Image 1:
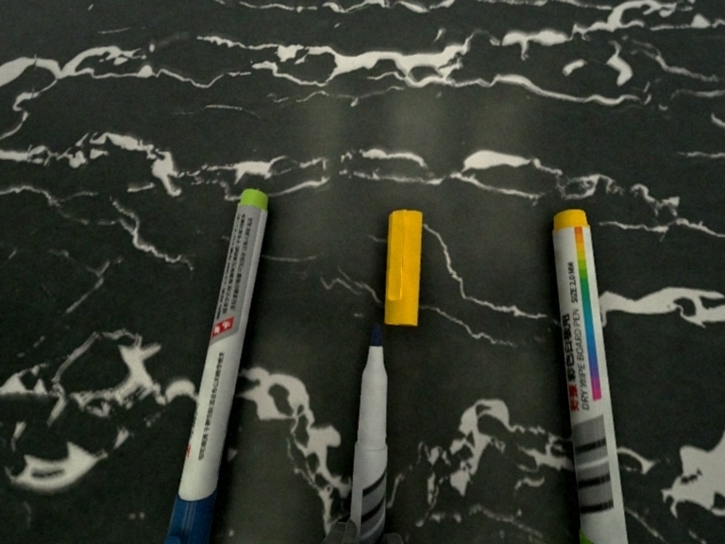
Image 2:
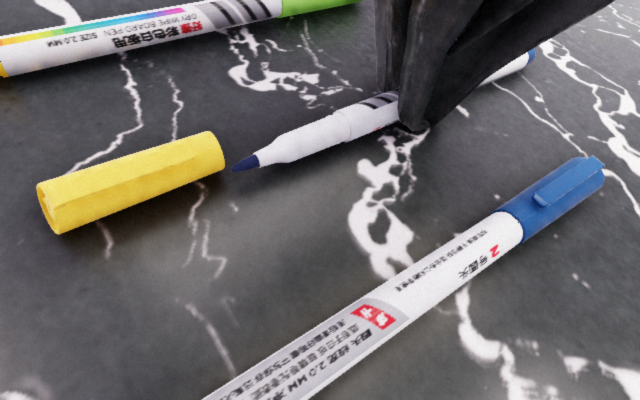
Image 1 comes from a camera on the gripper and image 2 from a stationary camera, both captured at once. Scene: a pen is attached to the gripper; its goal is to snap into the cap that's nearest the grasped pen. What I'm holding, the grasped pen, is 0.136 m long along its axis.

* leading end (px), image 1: (377, 323)
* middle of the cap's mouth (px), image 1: (400, 324)
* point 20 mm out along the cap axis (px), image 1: (397, 387)
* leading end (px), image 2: (231, 170)
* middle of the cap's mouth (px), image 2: (215, 150)
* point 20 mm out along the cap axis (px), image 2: (279, 127)
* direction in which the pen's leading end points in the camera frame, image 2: [-0.80, 0.39, -0.46]
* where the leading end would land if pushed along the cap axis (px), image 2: (229, 170)
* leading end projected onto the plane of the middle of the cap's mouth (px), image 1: (377, 322)
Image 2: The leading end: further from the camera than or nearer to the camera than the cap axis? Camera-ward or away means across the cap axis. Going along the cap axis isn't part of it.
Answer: nearer
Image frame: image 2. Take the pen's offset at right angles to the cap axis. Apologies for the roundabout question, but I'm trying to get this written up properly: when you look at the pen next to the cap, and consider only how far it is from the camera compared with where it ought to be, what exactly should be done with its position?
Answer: Move it farther from the camera
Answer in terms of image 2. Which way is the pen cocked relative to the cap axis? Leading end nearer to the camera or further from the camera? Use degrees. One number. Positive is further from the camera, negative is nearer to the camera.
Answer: -1
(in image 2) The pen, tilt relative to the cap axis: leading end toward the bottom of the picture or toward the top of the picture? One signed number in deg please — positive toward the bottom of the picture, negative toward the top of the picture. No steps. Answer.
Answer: 0
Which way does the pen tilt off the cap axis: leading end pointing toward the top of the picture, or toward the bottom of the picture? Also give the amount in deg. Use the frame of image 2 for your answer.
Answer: 0 degrees
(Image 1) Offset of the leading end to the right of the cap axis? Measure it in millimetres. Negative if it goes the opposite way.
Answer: -7.9
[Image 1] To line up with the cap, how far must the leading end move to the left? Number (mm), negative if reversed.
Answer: -7.9
